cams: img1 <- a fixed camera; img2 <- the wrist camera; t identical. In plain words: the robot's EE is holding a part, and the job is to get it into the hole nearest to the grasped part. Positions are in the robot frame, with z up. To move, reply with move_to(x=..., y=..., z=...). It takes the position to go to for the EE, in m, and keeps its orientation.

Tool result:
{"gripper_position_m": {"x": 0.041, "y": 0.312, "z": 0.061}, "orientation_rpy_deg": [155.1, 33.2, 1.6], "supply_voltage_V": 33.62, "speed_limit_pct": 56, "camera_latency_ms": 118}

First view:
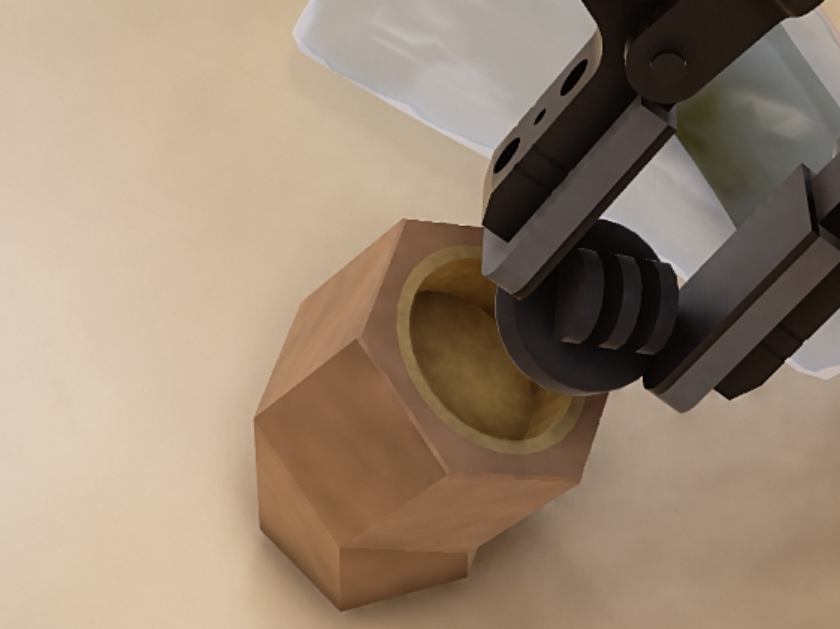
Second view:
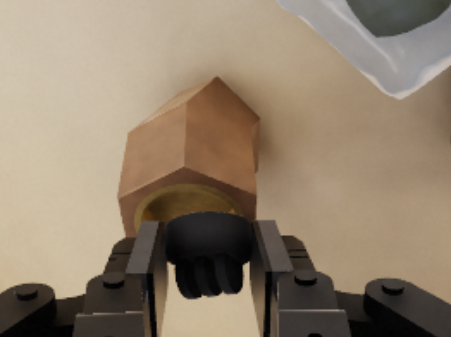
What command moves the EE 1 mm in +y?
move_to(x=0.041, y=0.313, z=0.061)
